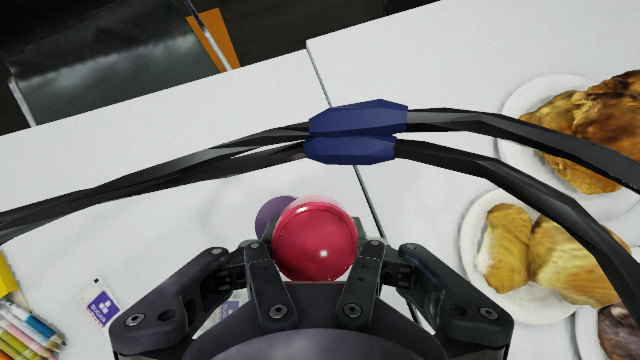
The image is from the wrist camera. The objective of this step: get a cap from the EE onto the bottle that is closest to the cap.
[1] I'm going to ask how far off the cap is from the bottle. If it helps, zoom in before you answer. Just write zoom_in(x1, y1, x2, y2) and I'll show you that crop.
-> zoom_in(200, 130, 420, 350)
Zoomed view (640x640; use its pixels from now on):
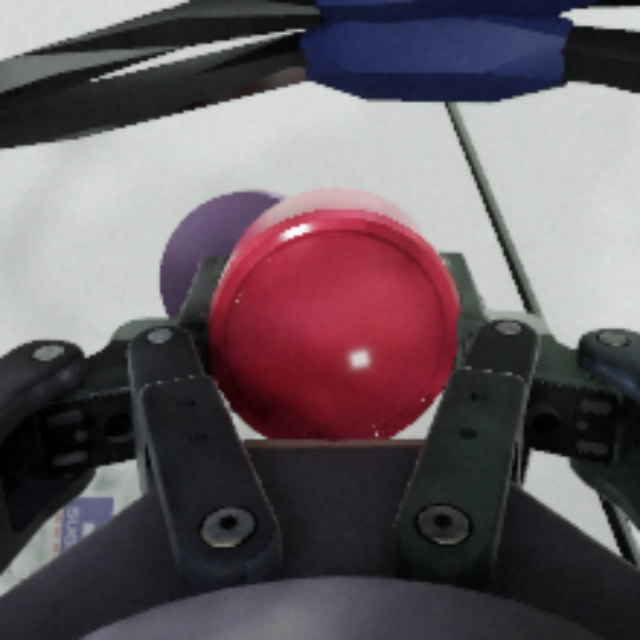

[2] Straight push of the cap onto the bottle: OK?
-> Not yet. Swing the cap's rear end 18.0° toward the top of the picture, pivoting on its leading end. Move the cap 22.3 mm left and 4.9 mm toward the top of the picture. Then guide it straight on.

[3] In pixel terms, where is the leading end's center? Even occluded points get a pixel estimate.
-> (333, 295)

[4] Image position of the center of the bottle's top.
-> (243, 275)

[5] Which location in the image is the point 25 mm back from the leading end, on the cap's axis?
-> (334, 334)

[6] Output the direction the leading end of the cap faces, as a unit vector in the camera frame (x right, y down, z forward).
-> [-0.03, -0.13, 0.99]

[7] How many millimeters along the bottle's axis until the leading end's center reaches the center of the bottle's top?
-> Can't tell exactly from nearly end-on: roughly 6 to 27 mm. A look from the side would settle it.

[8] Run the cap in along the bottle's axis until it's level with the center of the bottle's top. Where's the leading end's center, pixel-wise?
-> (332, 294)
